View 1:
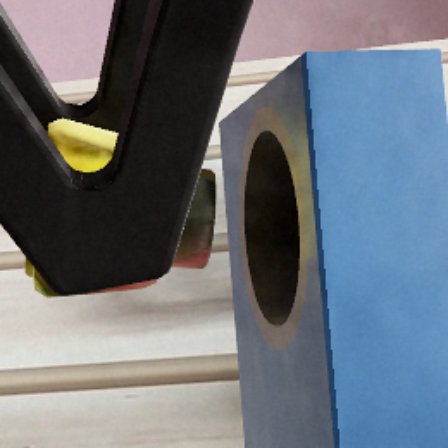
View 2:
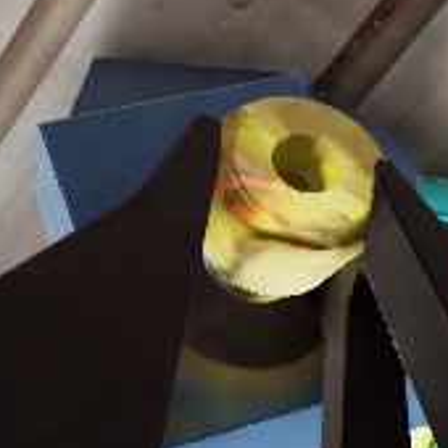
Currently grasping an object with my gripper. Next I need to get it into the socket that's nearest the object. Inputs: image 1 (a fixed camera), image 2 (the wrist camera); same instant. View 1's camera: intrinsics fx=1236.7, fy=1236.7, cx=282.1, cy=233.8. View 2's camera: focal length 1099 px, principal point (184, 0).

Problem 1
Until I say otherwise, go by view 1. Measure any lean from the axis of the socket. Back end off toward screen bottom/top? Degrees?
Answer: Toward screen top, 7°

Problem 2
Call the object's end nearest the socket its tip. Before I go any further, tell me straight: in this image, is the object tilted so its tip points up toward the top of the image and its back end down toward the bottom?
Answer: No

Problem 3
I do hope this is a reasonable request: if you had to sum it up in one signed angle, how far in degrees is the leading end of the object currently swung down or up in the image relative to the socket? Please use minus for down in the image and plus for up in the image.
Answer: -7°

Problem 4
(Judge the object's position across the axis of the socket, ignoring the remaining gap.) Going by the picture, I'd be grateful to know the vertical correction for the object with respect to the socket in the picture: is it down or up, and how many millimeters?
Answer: Down, 1.7 mm

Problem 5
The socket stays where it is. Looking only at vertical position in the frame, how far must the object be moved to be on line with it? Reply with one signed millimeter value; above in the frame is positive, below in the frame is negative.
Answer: -1.7 mm

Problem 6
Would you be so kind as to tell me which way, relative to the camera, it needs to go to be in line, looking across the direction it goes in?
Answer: Away from the camera

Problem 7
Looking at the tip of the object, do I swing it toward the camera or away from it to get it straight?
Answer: Away

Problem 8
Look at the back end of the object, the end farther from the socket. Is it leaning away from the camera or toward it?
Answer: Away
